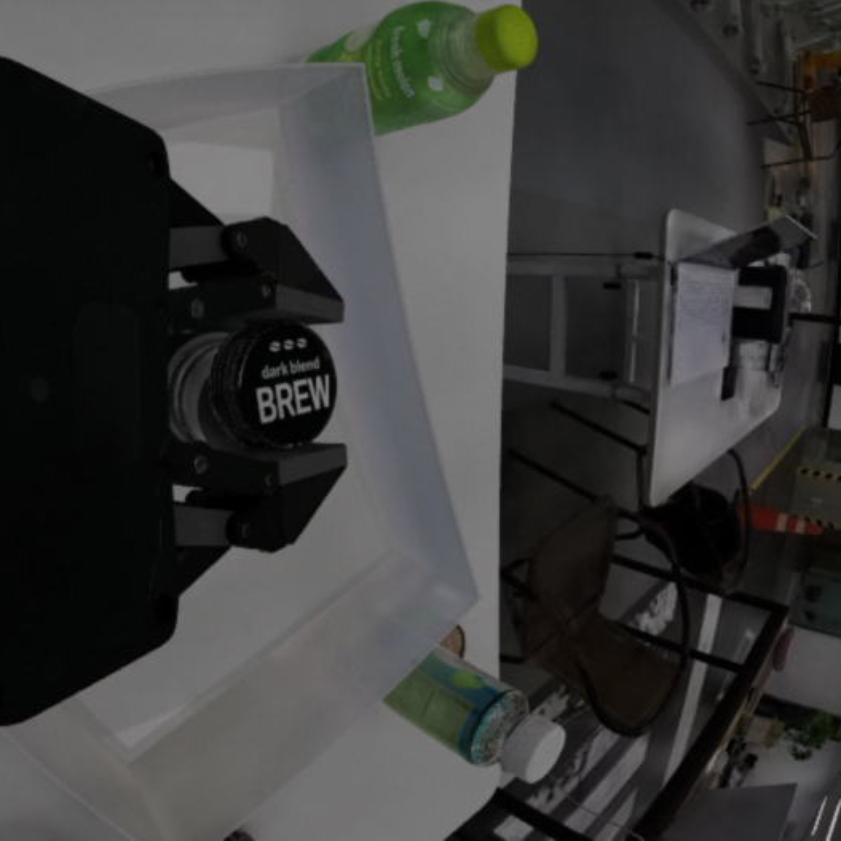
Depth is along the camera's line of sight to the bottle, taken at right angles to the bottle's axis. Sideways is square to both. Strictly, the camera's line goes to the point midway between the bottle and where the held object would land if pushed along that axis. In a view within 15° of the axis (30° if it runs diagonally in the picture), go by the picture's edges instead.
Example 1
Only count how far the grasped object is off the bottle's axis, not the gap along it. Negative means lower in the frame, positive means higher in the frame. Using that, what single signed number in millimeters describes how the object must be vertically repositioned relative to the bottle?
-8.0 mm
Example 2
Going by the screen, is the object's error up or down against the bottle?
The error is up on the screen.
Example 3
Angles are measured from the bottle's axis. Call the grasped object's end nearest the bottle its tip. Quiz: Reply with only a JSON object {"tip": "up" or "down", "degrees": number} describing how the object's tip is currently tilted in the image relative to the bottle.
{"tip": "down", "degrees": 11}
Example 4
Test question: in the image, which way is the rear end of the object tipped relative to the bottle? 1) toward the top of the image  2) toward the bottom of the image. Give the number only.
1
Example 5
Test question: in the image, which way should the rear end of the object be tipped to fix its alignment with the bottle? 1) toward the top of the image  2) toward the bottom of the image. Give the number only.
2
